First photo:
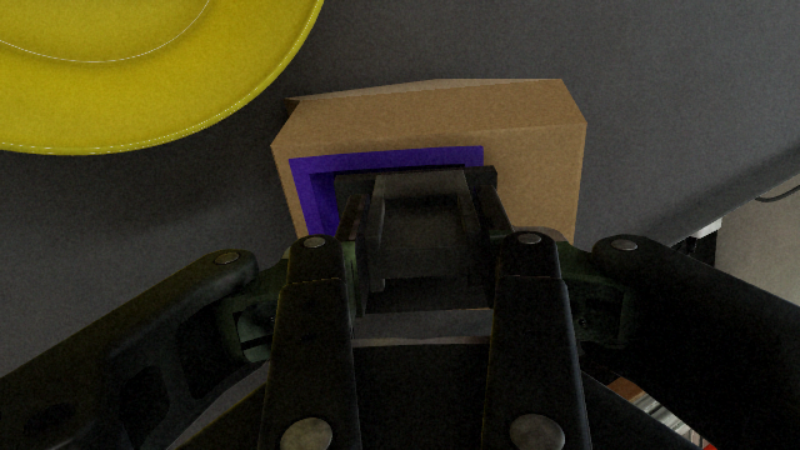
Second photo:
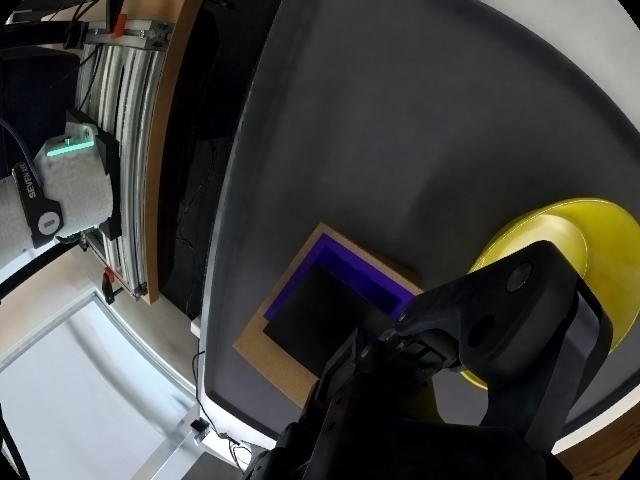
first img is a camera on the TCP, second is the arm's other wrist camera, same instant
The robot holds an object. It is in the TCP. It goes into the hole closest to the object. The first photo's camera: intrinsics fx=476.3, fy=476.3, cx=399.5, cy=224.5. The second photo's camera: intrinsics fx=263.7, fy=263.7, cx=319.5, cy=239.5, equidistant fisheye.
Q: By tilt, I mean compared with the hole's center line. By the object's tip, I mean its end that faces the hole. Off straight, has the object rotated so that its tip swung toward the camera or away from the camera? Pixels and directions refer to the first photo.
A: Away from the camera

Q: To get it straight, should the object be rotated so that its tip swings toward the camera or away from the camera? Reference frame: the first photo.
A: Toward the camera

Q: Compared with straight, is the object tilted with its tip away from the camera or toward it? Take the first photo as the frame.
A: It's tilted with its tip away from the camera.

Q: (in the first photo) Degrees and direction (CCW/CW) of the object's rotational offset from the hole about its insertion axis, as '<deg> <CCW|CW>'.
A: 2 CW

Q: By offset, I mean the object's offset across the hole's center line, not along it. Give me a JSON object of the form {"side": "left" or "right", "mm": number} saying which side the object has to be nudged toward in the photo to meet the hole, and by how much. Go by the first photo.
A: {"side": "left", "mm": 10.1}

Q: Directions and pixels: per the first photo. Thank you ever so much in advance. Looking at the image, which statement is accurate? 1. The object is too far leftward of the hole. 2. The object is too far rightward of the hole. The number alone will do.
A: 2

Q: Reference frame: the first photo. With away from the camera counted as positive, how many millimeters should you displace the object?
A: 5.2 mm

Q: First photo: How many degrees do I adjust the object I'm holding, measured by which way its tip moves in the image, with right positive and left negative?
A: 2°
